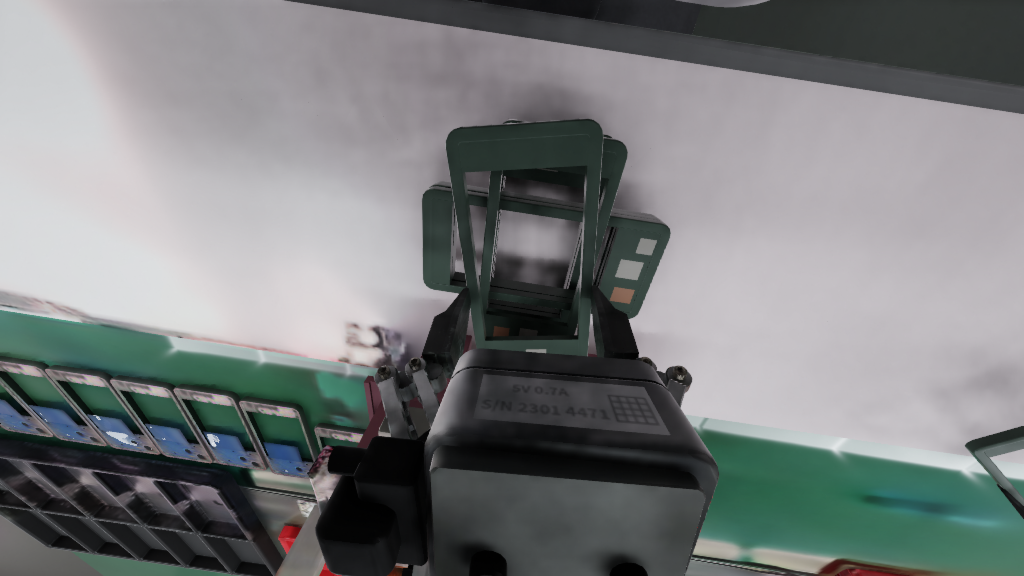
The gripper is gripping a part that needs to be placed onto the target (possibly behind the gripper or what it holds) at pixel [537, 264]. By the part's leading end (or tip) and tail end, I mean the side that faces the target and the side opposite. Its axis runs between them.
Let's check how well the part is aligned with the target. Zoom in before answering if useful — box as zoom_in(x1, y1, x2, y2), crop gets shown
zoom_in(370, 0, 880, 510)
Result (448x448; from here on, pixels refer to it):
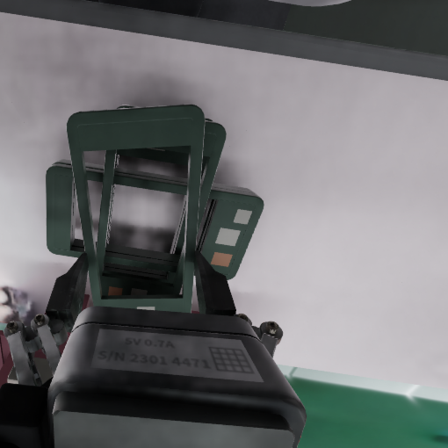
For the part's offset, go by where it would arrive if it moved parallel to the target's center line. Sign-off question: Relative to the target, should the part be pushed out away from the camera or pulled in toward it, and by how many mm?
Out away from the camera, 4.9 mm
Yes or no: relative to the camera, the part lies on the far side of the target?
No
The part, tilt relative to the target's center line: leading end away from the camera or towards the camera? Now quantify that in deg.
0°
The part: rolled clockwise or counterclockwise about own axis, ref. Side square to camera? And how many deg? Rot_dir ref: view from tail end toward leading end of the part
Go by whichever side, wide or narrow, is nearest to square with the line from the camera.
Counterclockwise, 3°
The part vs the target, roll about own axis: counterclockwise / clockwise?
Counterclockwise
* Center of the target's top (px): (147,232)
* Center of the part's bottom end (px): (139,239)
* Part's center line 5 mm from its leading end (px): (139,242)
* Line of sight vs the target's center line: 26°
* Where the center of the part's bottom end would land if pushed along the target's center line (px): (140,226)
